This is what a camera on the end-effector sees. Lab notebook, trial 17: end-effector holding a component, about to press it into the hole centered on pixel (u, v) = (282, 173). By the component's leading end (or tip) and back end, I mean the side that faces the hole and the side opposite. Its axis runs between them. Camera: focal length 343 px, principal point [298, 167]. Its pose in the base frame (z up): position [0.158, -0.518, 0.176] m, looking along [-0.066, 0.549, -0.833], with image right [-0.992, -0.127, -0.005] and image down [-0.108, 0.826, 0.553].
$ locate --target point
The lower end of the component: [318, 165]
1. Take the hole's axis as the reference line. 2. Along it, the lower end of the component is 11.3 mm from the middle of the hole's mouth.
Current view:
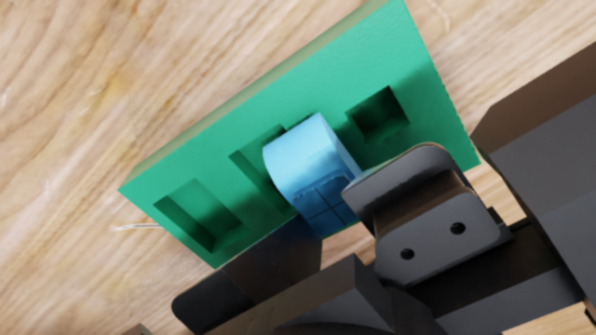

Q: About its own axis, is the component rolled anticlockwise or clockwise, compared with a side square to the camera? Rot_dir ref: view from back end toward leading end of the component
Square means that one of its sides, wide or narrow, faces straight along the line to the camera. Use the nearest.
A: anticlockwise
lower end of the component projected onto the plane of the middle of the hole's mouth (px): [317, 153]
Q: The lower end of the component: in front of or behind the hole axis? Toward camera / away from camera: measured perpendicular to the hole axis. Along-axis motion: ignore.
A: in front
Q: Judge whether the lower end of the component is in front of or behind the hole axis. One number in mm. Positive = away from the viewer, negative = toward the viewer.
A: -12.5
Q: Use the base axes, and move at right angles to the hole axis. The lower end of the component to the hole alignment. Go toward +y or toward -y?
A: +y
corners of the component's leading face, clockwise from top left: [262, 147], [319, 111], [370, 182], [317, 210]
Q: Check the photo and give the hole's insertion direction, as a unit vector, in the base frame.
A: [0.00, 0.00, -1.00]
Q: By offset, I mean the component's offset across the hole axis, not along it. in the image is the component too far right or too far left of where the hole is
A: too far right
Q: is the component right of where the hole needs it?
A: yes
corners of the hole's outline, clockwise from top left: [227, 156], [279, 122], [333, 189], [284, 215]
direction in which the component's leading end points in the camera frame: [-0.01, -0.55, 0.83]
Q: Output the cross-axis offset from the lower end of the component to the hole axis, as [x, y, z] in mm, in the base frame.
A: [16.6, 14.7, 0.0]
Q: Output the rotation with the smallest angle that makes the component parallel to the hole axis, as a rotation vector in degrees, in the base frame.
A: [0, 1, 0]
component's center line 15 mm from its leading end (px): [320, 184]
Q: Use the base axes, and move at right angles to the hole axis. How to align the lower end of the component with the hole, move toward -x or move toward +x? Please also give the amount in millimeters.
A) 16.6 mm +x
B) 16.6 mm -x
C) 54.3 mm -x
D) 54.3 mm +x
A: A
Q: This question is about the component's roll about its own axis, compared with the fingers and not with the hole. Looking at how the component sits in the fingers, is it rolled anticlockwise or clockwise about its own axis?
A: clockwise
